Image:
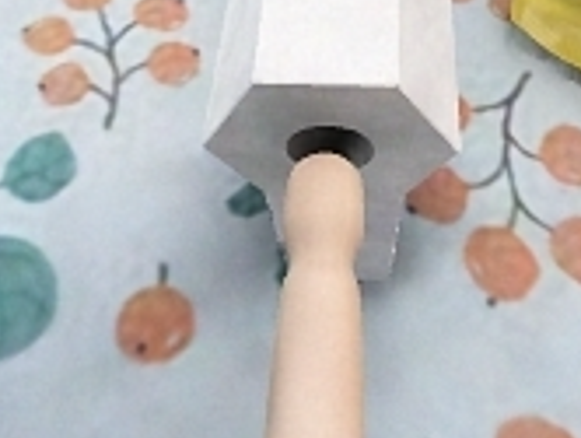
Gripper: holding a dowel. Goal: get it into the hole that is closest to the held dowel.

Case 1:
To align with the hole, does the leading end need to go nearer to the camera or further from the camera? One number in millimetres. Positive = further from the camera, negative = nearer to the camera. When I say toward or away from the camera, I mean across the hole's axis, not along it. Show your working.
Leading end at (326, 157), hole at (329, 150)
Gap along the axis ≈ 7.7 mm
Pushed straight in, it lands at (328, 125)
Its miss has a component of 25.0 px nearer to the camera
Scale that way ≈ 2.57 px/mm
Offset = 25.0 / 2.57 = 9.7 mm
Answer: 9.7
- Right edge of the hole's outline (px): (374, 152)
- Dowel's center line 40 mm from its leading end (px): (317, 368)
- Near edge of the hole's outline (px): (331, 125)
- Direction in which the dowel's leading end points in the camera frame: [0.03, -0.74, 0.67]
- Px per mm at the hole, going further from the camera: 2.5
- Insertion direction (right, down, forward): [0.05, -0.76, 0.65]
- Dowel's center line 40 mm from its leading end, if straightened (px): (312, 370)
